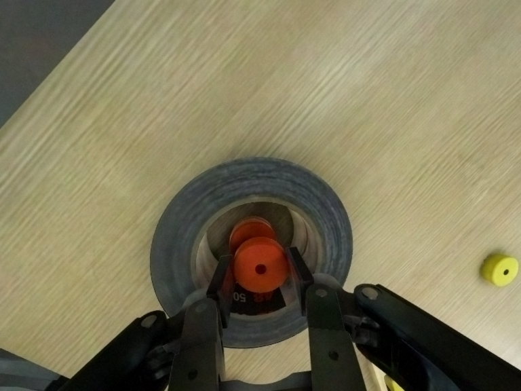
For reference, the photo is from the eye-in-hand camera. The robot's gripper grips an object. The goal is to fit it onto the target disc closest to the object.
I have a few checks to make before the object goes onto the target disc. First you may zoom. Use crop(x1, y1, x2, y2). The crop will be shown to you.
crop(200, 200, 300, 300)
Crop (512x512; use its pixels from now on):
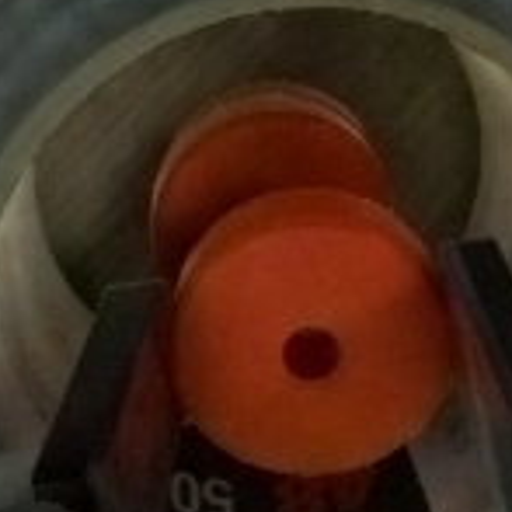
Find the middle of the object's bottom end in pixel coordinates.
(309, 309)
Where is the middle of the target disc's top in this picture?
(275, 230)
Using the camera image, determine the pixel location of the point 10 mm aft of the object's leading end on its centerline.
(311, 352)
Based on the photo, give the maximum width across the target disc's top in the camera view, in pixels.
244
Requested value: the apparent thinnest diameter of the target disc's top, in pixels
221
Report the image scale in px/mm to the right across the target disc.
6.7
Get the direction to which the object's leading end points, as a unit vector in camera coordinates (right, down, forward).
[-0.02, -0.19, 0.98]
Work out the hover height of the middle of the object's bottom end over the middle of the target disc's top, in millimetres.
11.9
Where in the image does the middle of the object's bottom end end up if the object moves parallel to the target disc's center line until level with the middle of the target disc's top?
(296, 267)
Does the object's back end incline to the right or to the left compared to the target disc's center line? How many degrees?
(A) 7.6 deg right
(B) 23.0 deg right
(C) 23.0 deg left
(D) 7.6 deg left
D
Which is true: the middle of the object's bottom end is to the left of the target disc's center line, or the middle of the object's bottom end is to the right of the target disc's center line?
right
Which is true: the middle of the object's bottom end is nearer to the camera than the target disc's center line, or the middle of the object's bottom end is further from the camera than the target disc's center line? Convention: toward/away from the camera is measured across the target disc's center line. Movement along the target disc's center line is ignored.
further
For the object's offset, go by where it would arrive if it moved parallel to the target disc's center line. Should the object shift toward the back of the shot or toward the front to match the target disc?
Toward the front
